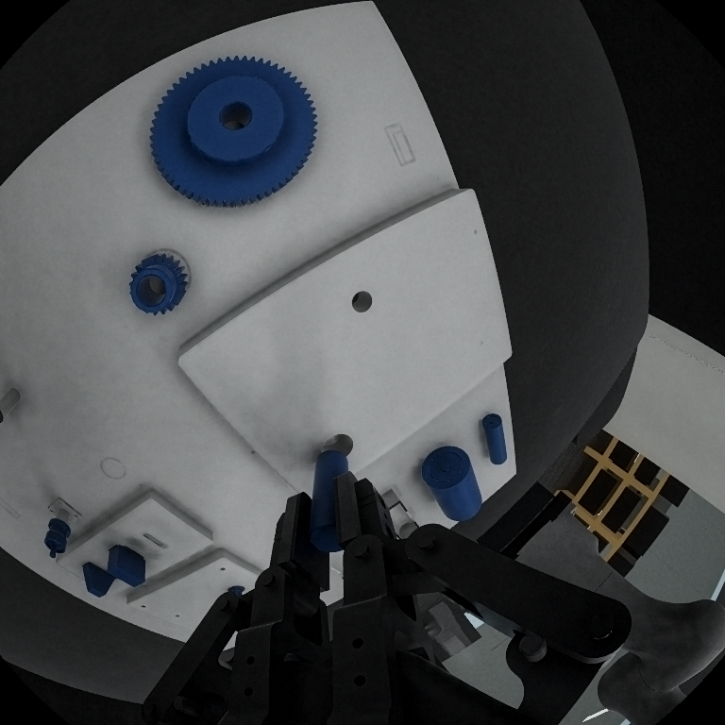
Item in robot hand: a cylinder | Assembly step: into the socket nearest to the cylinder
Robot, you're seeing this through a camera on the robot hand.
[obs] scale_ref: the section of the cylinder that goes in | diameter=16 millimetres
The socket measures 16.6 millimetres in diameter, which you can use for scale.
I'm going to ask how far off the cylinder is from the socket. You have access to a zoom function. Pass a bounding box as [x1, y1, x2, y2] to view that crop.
[260, 410, 450, 600]
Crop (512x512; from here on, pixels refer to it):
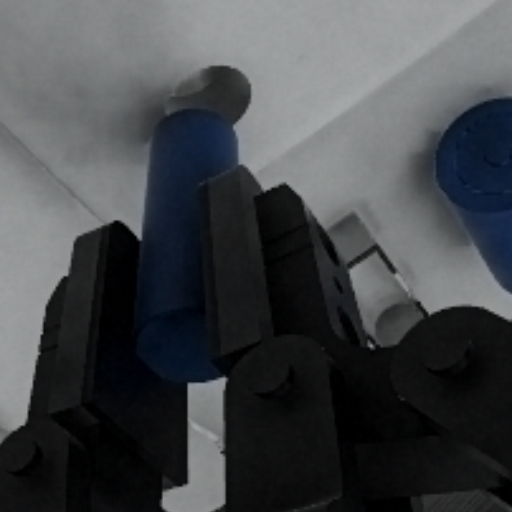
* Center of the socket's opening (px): (209, 103)
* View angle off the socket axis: 43.1°
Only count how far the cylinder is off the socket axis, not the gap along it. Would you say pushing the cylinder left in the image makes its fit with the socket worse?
Yes
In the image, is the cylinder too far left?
Yes
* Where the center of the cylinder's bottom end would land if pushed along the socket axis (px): (183, 123)
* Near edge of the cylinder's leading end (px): (177, 109)
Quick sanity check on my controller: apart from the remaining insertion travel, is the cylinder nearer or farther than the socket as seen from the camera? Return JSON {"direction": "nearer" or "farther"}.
{"direction": "farther"}
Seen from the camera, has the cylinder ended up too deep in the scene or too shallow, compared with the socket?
Too deep
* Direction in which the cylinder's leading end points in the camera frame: [-0.07, -0.30, 0.95]
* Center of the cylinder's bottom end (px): (194, 143)
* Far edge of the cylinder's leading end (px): (210, 175)
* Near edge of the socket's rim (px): (193, 73)
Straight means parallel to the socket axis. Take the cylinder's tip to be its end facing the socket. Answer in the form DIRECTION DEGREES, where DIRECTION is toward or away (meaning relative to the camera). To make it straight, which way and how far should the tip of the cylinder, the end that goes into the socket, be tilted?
toward 13.8
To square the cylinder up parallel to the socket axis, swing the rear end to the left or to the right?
Right
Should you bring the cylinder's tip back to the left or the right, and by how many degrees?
The left, 16.0°
